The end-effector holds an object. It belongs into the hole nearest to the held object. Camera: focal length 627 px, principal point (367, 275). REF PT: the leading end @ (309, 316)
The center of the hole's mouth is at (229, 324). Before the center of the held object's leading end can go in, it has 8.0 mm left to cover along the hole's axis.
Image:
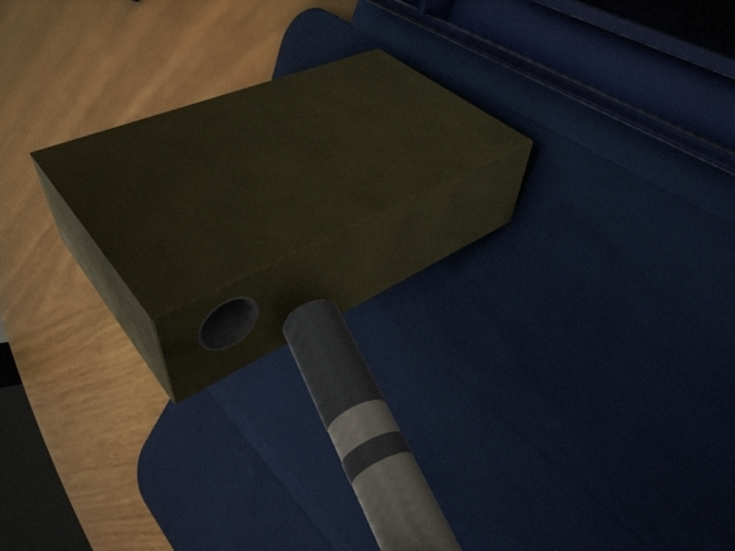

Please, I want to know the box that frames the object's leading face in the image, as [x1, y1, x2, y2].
[280, 297, 336, 334]
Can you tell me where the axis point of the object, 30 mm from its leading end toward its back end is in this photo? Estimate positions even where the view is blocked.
(395, 497)
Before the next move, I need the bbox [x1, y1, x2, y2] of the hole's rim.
[200, 299, 256, 348]
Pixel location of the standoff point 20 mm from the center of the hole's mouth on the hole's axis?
(302, 412)
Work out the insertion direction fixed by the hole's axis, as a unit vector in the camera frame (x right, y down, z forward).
[-0.63, -0.57, 0.53]
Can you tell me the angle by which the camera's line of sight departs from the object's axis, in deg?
59 degrees
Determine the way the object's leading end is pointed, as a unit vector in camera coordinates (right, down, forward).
[-0.42, -0.74, 0.53]
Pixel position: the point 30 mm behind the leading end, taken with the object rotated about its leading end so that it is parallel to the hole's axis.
(444, 458)
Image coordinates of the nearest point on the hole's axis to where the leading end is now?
(256, 357)
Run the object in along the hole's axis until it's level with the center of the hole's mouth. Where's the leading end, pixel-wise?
(280, 286)
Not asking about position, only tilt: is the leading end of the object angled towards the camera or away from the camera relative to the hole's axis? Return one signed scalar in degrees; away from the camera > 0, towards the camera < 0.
-2
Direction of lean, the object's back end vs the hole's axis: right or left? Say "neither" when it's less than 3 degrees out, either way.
left
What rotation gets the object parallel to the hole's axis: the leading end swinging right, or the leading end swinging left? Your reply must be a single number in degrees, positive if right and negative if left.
-15
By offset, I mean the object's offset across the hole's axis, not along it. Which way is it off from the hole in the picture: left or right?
Right
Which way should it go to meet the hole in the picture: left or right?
Left
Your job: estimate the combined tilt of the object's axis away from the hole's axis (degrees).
15 degrees
